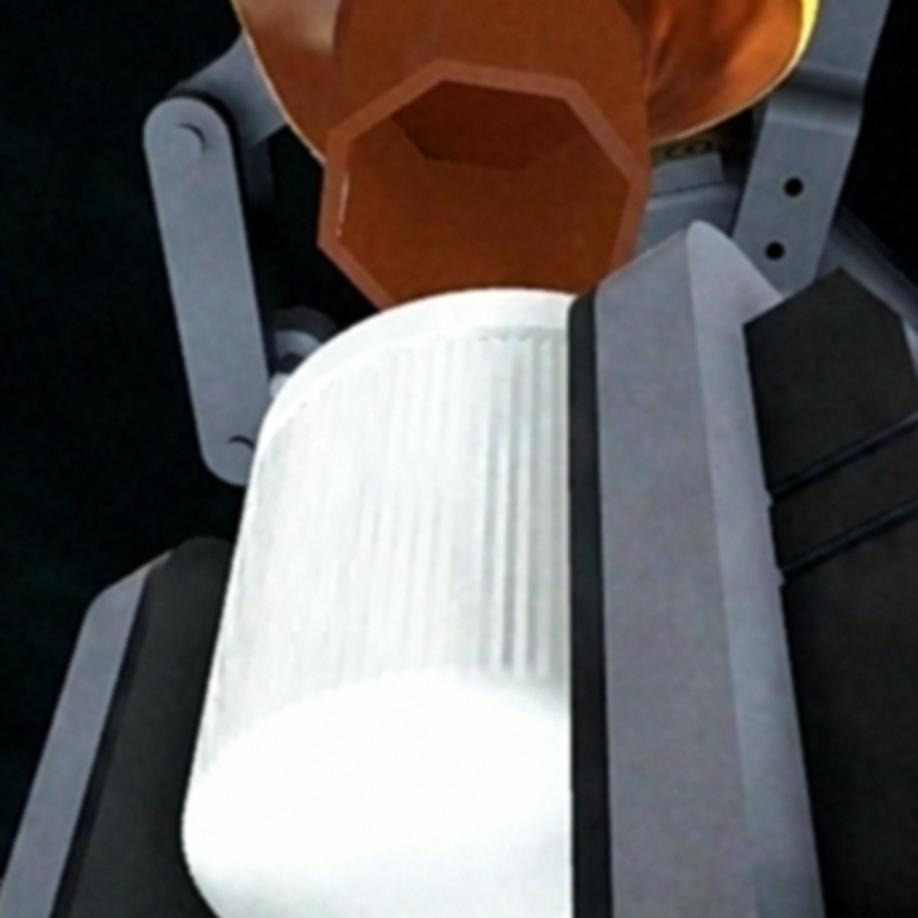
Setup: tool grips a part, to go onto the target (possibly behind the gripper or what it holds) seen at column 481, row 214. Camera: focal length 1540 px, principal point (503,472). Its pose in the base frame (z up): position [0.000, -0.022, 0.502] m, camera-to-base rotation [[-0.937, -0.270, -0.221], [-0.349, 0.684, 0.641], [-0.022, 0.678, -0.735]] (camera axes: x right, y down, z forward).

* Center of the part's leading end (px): (512,490)
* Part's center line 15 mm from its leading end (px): (505,703)
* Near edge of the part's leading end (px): (523,287)
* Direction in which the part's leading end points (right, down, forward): [0.03, -0.70, 0.71]
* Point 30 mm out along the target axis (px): (463,523)
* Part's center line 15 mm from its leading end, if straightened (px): (506,697)
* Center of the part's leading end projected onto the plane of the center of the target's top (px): (518,239)
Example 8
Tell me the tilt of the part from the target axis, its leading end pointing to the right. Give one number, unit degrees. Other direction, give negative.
0
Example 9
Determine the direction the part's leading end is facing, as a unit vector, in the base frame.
[0.01, -0.03, -1.00]
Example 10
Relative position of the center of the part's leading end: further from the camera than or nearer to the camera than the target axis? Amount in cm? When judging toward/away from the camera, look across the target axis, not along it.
0.19 cm further
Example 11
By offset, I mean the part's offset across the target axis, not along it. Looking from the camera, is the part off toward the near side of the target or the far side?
Far side
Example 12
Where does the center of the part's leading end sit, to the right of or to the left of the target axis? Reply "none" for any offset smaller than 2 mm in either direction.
Right
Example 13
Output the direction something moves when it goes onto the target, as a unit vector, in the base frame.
[0.00, 0.00, -1.00]
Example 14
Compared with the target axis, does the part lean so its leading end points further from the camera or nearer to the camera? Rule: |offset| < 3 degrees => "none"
none
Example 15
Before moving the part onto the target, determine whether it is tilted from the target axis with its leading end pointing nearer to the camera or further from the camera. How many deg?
2 degrees nearer
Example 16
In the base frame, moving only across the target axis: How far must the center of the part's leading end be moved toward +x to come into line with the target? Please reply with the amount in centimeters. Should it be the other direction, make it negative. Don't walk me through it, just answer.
+0.31
